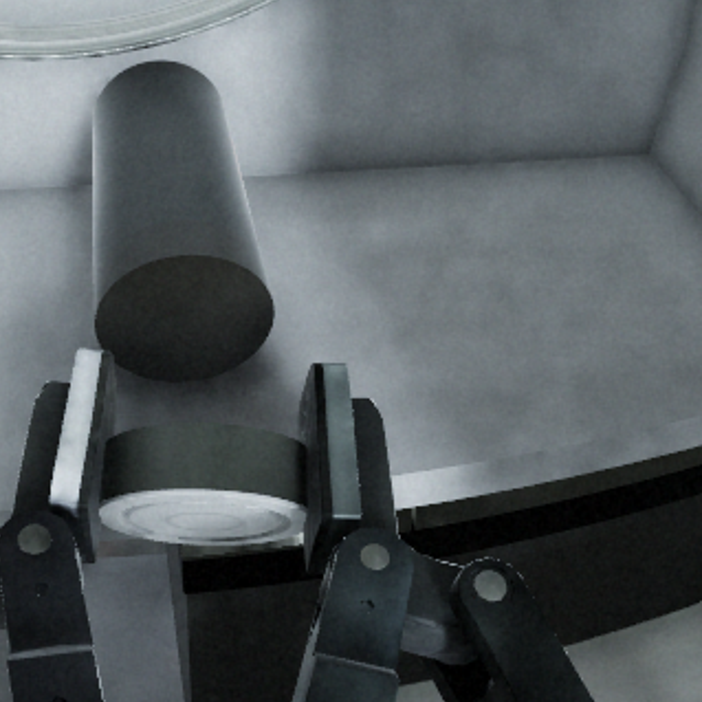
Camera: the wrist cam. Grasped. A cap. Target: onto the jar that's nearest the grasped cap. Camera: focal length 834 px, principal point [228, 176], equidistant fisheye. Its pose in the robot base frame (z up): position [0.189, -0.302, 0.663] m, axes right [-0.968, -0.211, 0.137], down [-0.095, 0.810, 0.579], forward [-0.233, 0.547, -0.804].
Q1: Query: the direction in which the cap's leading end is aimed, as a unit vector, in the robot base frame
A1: [-0.08, -0.32, -0.94]
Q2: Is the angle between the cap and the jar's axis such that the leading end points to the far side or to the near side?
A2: near side
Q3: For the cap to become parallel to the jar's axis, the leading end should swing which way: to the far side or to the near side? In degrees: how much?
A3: far side, 16.6°
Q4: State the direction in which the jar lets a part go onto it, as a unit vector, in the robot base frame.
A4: [0.00, 0.00, -1.00]
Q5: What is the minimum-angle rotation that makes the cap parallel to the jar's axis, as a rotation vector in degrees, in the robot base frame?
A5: [18, -5, 0]
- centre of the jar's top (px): [185, 323]
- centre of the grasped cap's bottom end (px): [206, 459]
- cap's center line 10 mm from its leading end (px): [205, 508]
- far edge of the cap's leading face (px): [215, 487]
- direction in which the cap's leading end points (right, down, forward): [0.02, -0.80, 0.61]
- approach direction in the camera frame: [-0.14, -0.58, 0.80]
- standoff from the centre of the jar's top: 37 mm
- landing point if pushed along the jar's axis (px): [186, 323]
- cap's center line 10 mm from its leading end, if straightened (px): [213, 502]
